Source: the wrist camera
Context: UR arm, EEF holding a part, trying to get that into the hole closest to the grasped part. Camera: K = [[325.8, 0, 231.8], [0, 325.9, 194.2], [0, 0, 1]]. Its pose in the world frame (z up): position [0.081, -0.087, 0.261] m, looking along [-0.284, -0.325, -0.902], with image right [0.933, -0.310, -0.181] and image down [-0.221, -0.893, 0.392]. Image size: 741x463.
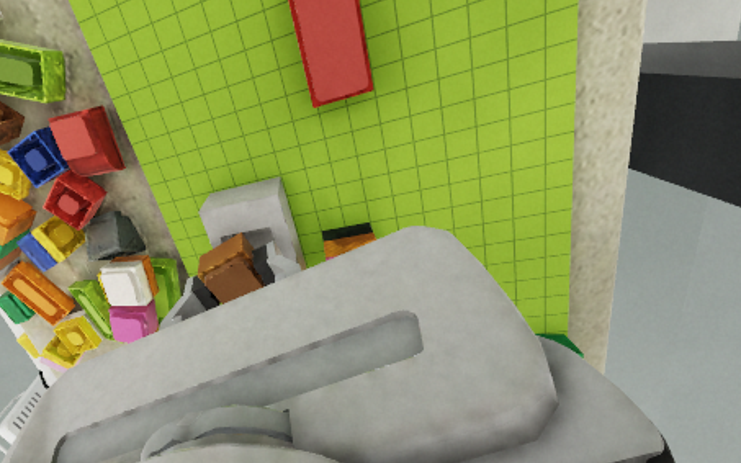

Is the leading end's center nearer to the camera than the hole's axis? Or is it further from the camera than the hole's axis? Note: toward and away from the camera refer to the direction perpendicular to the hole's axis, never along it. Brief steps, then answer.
Leading end at (234, 261), hole at (252, 254)
Gap along the axis ≈ 7.2 mm
Pushed straight in, it lands at (236, 255)
Its miss has a component of 5.7 px further from the camera
Scale that way ≈ 1.28 px/mm
Offset = 5.7 / 1.28 = 4.5 mm
=> further
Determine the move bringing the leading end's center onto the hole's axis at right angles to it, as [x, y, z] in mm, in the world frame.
[10.6, -1.0, 0.0]
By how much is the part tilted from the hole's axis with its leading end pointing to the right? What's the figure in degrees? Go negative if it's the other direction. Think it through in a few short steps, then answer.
Leading end at (234, 261)
20 mm back along its center line: (234, 282)
If it were straight, that would be at (228, 281)
The difference has a component of 6.6 px to the right
At about 1.73 px/mm, that's 6.6 / 1.73 = 3.8 mm
Its rear end leans asin(3.8 / 20) = 11° that way, so its leading end points to the left
=> -11
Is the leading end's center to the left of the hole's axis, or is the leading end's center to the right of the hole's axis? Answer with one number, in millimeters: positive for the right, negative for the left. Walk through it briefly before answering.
Leading end at (234, 261), hole at (252, 254)
Gap along the axis ≈ 7.2 mm
Pushed straight in, it lands at (236, 255)
Its miss has a component of 14.9 px to the left
Scale that way ≈ 1.54 px/mm
Offset = 14.9 / 1.54 = 9.7 mm
=> -9.7
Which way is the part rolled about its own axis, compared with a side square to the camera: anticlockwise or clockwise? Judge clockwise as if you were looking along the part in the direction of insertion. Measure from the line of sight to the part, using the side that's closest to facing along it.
anticlockwise
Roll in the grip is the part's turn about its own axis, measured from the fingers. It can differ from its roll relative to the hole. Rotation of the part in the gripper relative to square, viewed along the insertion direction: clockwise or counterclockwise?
Counterclockwise
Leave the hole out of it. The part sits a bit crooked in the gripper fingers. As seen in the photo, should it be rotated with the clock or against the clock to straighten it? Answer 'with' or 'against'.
with
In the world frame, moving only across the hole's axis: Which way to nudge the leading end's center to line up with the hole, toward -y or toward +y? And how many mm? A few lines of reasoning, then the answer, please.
Move to the right ≈ 9.7 mm, along [0.87, -0.50, 0.00]
Move further from the camera ≈ -4.4 mm, along [-0.50, -0.87, 0.00]
y: 9.7 × -0.5 + -4.4 × -0.87 = -1.0 mm
=> -y, 1.0 mm
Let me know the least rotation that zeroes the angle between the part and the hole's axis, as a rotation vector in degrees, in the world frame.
[-4, -10, 0]
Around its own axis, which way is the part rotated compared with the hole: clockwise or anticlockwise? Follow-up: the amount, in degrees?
anticlockwise, 16°
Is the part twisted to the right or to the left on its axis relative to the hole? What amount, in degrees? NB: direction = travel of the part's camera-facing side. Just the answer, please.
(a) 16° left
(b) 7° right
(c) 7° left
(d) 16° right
a
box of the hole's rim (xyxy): [219, 226, 284, 279]
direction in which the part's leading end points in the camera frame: [-0.01, -0.41, 0.91]
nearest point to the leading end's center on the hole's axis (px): (250, 260)
